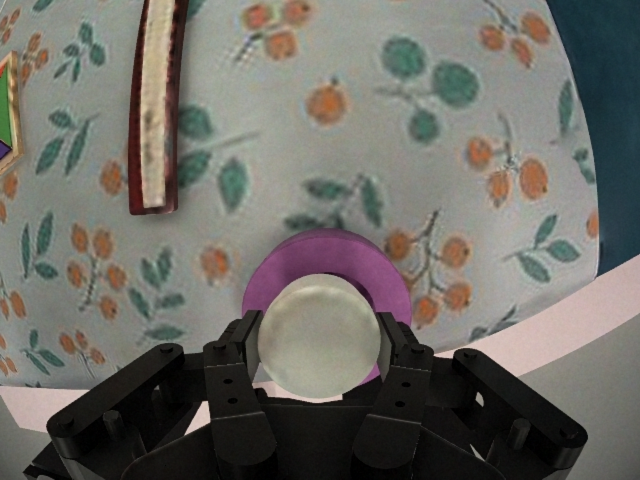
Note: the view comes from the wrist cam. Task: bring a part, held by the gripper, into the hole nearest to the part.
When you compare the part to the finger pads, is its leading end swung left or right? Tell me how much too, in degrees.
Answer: 0°
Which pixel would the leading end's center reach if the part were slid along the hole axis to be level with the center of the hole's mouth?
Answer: (320, 308)
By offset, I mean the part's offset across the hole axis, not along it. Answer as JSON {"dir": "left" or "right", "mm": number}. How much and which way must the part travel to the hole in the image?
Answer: {"dir": "right", "mm": 4.1}
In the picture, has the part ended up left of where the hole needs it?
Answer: Yes
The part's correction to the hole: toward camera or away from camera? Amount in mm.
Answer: Away from camera, 8.5 mm.
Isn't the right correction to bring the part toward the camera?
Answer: No
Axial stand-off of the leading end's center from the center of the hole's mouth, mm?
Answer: 19.1 mm
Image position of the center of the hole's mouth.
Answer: (326, 321)
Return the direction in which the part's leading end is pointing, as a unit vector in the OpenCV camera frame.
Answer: [0.02, -0.15, 0.99]
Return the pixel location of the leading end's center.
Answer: (319, 321)
